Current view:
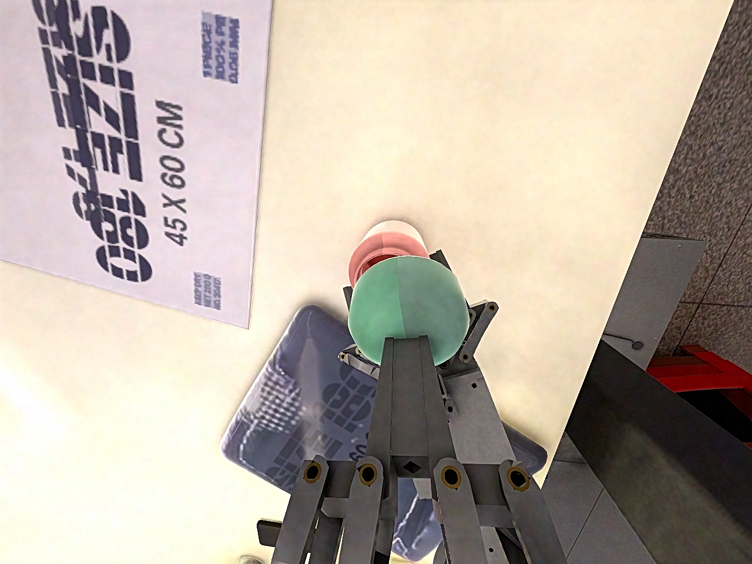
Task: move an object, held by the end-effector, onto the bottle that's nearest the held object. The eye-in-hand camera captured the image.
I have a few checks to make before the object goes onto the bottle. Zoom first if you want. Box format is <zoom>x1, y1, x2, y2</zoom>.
<zoom>310, 200, 500, 390</zoom>
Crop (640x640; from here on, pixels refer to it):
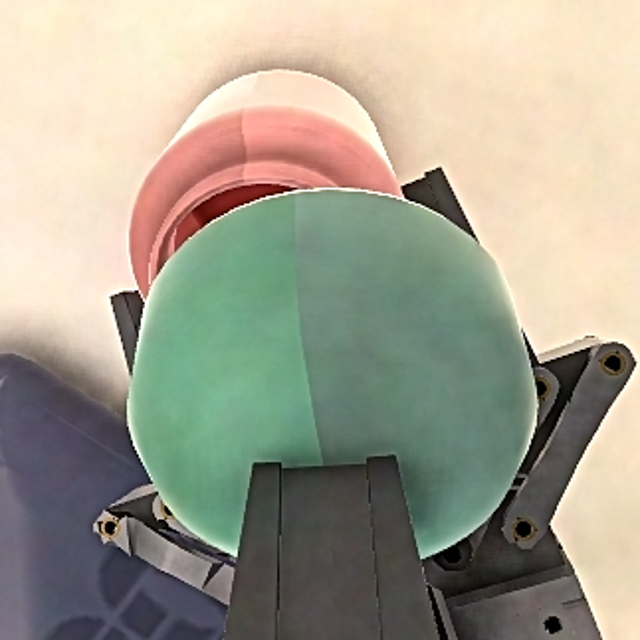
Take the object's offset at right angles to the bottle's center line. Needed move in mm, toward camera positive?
-1.9 mm
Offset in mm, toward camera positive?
1.9 mm
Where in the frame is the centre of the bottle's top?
x=262, y=278
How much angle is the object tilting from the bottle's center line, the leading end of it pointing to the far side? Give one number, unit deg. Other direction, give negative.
-15.4
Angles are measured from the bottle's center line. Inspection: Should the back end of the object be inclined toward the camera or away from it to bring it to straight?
The back end should be inclined 15.4° toward the camera.
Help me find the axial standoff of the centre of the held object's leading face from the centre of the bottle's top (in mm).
38.0 mm
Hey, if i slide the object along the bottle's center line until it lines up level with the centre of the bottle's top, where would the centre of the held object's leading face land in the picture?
x=321, y=274
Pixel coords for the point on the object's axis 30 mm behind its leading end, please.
x=327, y=445
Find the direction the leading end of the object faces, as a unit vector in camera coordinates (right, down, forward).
[0.08, -0.57, 0.82]
